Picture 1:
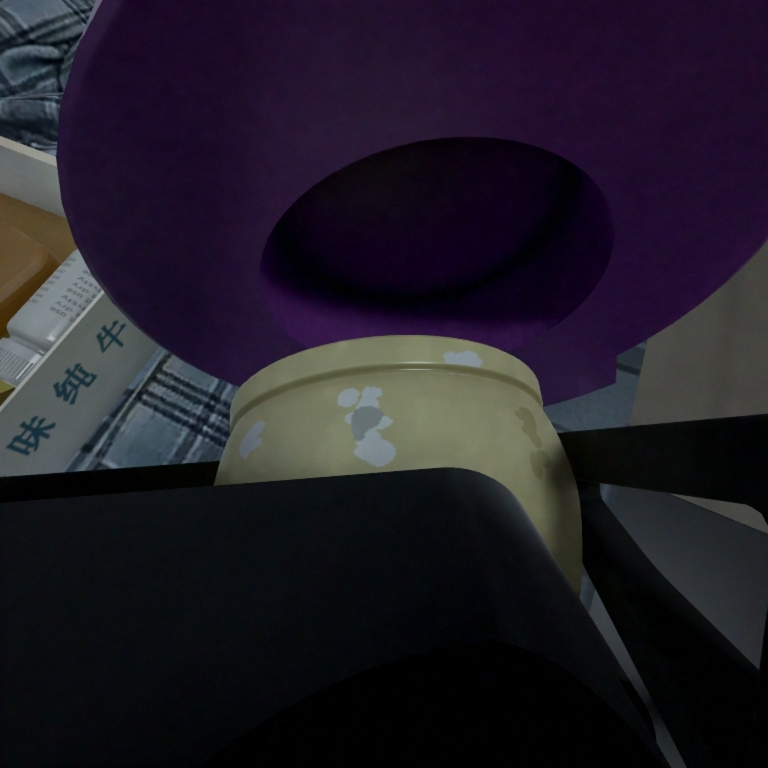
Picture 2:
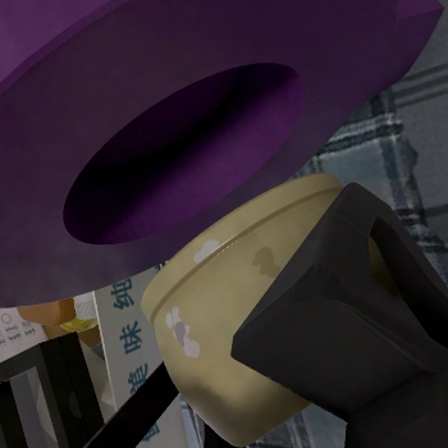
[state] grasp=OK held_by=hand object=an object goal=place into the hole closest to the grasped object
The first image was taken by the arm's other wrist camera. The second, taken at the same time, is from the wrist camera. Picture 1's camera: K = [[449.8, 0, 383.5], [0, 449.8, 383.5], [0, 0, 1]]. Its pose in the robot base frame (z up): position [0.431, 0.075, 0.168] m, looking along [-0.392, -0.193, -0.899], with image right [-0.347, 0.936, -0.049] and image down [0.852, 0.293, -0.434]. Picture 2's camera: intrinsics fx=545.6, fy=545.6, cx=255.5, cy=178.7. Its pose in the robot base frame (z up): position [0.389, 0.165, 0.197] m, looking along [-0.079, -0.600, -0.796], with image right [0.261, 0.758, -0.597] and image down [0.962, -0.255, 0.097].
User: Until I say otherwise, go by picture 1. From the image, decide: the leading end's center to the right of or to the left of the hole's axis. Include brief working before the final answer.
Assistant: Leading end at [385, 411], hole at [432, 293]
Gap along the axis ≈ 22.7 mm
Pushed straight in, it lands at [379, 331]
Its miss has a component of 56.4 px to the left
Scale that way ≈ 4.04 px/mm
Offset = 56.4 / 4.04 = 14.0 mm
Answer: left

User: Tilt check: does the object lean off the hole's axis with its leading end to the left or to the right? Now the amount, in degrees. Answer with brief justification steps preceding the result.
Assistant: Leading end at [385, 411]
10 mm back along its center line: [389, 451]
If it were straight, that would be at [388, 451]
The difference has a component of 0.1 px to the right
At about 4.31 px/mm, that's 0.1 / 4.31 = 0.0 mm
Its back end leans asin(0.0 / 10) = 0° that way
Answer: 0 degrees

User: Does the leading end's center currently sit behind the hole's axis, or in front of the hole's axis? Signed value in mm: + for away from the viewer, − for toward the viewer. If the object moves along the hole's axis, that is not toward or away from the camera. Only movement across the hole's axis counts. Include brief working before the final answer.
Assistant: Picture 1: leading end at [385, 411], hole at [432, 293]
Picture 2: leading end at [242, 243], hole at [194, 163]
Let g be the gap along the axis, d the offset away from picture 1's camera, and s the offset to the right in picture 1
s ≈ -14.0 mm
In picture 1 it looks 25.8 mm out along the axis: 0.8 g + 0.59 d + 0.05 s = 25.8
In picture 2 it looks -1.6 mm across the axis (right is positive): 0.65 d + 0.76 s = -1.6
Solving: g = 22.9 mm, d = 13.9 mm
Answer: 13.9

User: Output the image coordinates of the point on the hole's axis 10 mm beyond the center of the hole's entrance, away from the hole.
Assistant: [437, 329]

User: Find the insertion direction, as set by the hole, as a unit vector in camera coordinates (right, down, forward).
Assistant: [-0.07, -0.90, 0.44]

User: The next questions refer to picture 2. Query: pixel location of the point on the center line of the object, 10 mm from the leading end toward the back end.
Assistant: [260, 270]

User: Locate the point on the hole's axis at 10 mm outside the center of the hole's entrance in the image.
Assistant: [212, 190]

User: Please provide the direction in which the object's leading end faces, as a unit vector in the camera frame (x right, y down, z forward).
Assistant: [-0.55, -0.77, 0.32]

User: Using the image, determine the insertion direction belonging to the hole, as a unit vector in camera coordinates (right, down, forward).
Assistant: [-0.55, -0.77, 0.32]

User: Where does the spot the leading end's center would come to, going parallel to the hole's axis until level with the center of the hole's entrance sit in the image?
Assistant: [204, 186]
